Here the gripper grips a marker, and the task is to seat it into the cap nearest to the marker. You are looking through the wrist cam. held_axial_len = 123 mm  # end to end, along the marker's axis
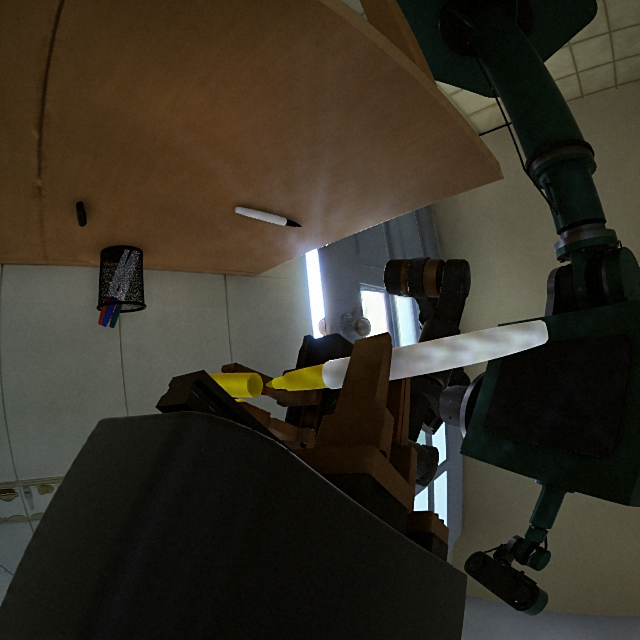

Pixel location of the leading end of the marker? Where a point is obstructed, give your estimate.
(266, 384)
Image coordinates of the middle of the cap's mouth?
(255, 384)
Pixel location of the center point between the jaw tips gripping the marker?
(384, 358)
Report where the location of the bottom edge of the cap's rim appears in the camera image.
(255, 395)
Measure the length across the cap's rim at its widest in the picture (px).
22
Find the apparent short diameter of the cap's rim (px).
14
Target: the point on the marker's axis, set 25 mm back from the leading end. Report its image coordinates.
(308, 378)
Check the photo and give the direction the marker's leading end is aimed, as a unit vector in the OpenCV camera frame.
[-0.83, 0.23, 0.52]
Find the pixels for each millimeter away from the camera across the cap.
1.2
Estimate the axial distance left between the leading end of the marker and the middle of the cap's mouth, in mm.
15.3
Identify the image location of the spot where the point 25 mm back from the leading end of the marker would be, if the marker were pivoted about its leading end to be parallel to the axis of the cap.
(310, 384)
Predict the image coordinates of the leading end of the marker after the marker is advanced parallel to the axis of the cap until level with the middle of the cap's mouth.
(243, 385)
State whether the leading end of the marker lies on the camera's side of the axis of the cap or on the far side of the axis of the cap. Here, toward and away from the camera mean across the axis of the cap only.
camera's side
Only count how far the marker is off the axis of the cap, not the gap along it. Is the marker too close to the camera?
Yes.
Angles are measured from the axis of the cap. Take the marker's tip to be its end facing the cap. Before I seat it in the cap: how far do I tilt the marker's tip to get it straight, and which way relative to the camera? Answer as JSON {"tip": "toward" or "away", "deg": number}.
{"tip": "toward", "deg": 3.4}
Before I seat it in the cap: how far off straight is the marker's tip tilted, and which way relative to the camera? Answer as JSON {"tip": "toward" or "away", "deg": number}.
{"tip": "away", "deg": 3.4}
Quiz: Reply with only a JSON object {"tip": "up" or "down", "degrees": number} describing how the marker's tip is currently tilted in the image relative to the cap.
{"tip": "down", "degrees": 5.6}
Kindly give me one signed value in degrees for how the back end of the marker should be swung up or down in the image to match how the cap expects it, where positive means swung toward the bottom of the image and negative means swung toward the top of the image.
+5.6°
